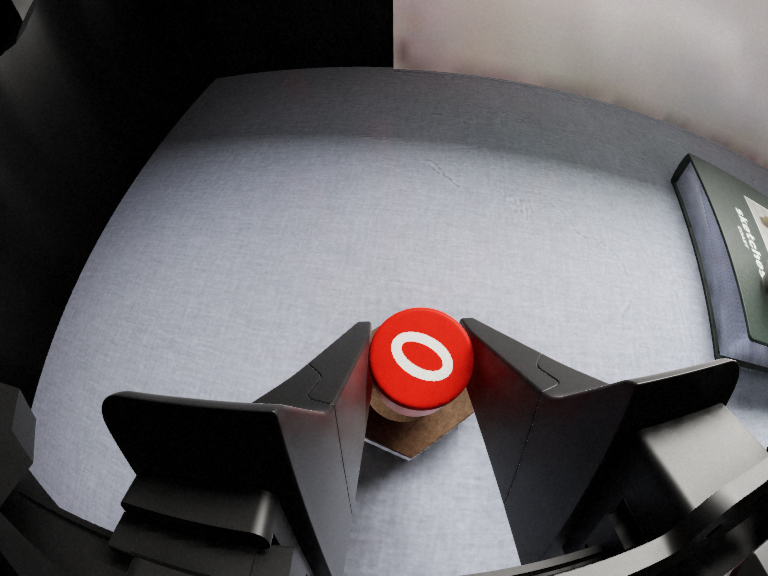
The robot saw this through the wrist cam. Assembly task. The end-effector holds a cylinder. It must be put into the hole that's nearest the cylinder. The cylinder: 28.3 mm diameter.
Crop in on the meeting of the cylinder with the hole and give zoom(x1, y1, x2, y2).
zoom(310, 310, 500, 500)
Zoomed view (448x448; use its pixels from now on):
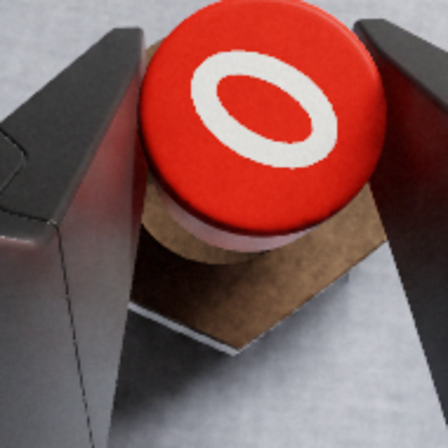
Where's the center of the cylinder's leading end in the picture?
[248, 154]
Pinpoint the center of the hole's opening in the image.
[221, 171]
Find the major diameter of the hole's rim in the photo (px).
188 px
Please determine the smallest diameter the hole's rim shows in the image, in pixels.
179 px
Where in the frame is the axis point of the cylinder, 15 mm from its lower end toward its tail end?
[255, 134]
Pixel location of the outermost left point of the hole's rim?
[126, 172]
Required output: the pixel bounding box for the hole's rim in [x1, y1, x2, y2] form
[126, 84, 314, 264]
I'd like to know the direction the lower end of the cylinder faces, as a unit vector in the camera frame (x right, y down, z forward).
[0.03, 0.41, 0.91]
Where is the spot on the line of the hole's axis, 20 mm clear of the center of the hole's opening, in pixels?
[224, 133]
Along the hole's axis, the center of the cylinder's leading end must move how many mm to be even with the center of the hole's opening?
Hard to tell when looking along the axis: probably 2 to 16 mm. A look from the side would settle it.
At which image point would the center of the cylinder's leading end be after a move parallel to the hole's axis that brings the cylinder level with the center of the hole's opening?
[244, 174]
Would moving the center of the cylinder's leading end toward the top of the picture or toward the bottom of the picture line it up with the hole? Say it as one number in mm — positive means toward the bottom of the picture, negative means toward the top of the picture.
-0.6
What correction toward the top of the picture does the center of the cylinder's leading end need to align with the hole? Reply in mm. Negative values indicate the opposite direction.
0.6
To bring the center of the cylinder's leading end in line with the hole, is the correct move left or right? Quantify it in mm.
left, 3.7 mm
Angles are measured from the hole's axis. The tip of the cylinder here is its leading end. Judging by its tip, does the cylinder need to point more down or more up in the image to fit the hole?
down
